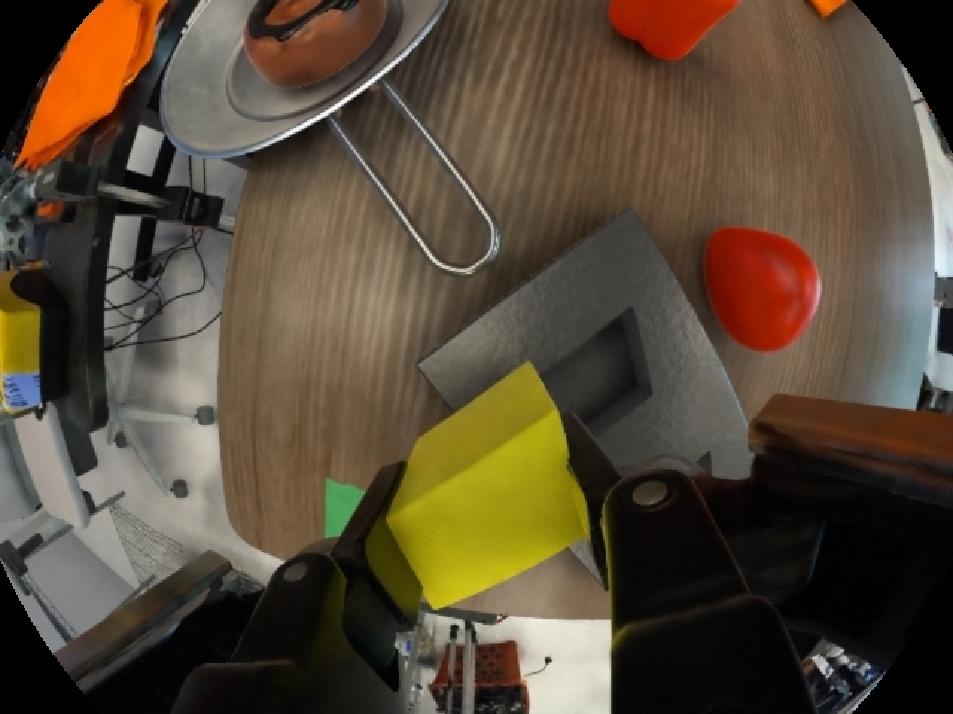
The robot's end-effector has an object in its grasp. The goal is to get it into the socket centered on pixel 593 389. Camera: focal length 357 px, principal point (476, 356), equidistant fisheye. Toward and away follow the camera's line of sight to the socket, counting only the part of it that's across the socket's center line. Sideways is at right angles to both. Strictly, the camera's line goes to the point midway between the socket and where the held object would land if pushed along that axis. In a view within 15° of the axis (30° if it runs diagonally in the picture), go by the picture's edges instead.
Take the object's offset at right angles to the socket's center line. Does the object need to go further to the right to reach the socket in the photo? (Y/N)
Y
